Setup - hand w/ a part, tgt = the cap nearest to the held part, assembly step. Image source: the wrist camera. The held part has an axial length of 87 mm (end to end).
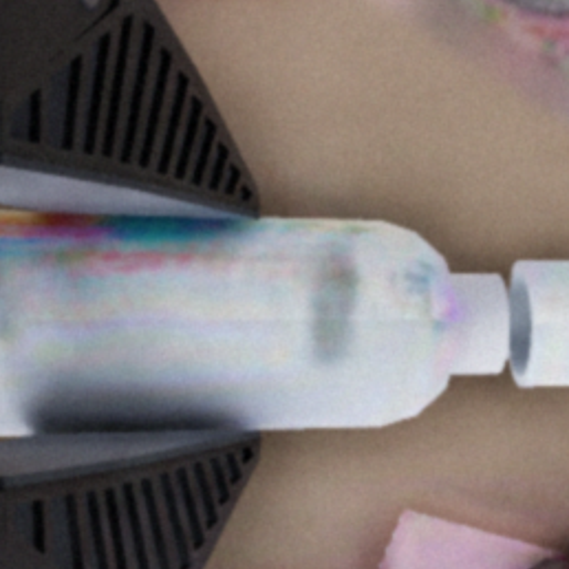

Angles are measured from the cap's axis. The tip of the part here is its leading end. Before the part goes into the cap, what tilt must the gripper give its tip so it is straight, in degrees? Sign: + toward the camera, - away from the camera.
+2.1°

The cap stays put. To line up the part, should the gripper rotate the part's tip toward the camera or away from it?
Rotate the tip 2.1° toward the camera.

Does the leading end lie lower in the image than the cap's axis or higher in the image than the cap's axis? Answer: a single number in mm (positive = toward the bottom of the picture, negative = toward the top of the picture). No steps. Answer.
-0.1

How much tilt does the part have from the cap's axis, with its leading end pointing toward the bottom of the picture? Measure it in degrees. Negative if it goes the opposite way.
+0.7

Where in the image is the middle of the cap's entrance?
(519,323)

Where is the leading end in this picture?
(497,323)

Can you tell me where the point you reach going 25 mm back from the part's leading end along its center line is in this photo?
(332,323)

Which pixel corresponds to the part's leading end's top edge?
(496,273)

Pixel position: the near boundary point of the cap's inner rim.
(531,323)

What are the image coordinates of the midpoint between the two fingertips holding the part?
(168,324)

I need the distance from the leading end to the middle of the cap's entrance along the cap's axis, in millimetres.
3.9

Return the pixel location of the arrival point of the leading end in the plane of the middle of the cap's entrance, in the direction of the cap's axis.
(521,323)

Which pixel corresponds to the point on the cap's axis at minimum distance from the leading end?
(494,324)
